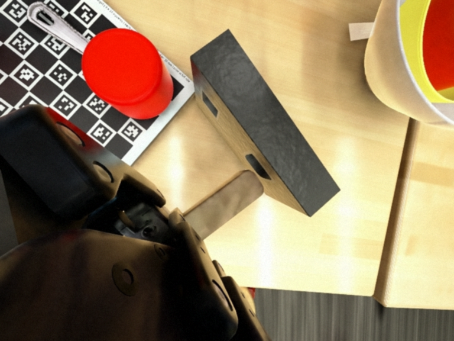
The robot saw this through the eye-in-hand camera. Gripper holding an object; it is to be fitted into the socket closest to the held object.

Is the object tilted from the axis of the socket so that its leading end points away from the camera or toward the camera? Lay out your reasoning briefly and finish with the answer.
If it were straight, the object would be seen about 80° from end-on
It's seen about 67° from end-on
Its rear end leans 80 - 67 = 13° toward the camera, so its leading end points away from the camera
Final answer: Away
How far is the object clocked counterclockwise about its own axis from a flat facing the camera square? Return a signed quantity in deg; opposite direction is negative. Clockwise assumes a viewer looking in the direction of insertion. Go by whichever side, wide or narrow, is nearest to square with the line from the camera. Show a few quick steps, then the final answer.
Across its leading end, its midline runs from (246, 170) to (257, 187)
Square to the camera, that would run from (245, 170) to (259, 187)
So it's rolled about 18° clockwise
Final answer: -18
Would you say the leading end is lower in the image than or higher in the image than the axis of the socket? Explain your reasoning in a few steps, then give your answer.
Leading end at (252, 178), socket at (256, 166)
Gap along the axis ≈ 8.8 mm
Pushed straight in, it lands at (259, 172)
Its miss has a component of 6.4 px down in the image
Scale that way ≈ 1.14 px/mm
Offset = 6.4 / 1.14 = 5.6 mm
Final answer: Lower
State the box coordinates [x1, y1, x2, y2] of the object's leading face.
[242, 170, 264, 187]
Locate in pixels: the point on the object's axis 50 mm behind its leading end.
(207, 215)
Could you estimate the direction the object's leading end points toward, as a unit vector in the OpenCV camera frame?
[0.76, -0.57, 0.31]
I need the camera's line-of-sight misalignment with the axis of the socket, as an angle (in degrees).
76°
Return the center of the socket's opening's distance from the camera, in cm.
13.8 cm
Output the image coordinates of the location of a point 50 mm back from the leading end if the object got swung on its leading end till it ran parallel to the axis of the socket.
(208, 215)
